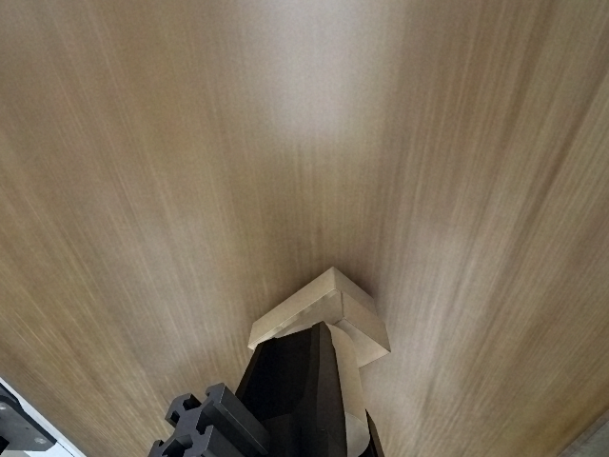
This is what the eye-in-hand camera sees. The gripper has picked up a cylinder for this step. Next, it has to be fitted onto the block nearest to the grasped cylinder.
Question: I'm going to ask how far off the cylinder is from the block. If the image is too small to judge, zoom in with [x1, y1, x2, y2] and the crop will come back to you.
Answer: [200, 157, 500, 457]
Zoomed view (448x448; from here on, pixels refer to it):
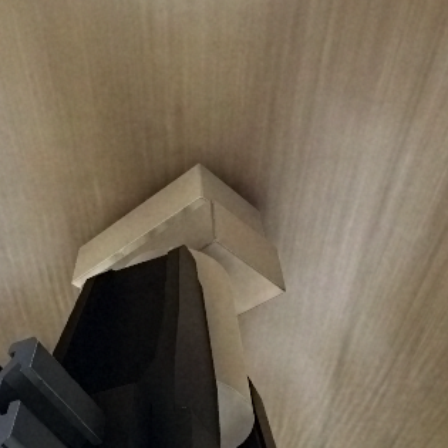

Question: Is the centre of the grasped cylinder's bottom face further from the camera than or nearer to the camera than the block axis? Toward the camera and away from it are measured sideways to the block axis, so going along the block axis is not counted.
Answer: Nearer

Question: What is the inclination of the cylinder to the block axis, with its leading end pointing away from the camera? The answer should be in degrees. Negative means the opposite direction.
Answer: 7

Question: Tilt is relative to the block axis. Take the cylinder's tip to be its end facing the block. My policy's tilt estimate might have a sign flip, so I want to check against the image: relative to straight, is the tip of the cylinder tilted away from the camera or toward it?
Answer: The tip is tilted away from the camera.

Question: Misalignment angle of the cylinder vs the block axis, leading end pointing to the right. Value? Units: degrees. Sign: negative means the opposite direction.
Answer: -1

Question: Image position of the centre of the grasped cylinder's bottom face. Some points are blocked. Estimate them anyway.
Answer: (175, 288)

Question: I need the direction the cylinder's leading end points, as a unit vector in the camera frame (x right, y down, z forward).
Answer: [0.02, -0.45, 0.89]

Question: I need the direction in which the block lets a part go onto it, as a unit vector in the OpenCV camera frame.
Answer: [0.04, -0.55, 0.83]

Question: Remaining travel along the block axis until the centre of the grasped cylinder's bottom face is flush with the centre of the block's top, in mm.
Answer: 7 mm

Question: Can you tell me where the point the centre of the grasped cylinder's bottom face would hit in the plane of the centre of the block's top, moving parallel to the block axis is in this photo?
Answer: (175, 263)

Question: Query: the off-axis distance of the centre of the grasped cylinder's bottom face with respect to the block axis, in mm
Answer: 22
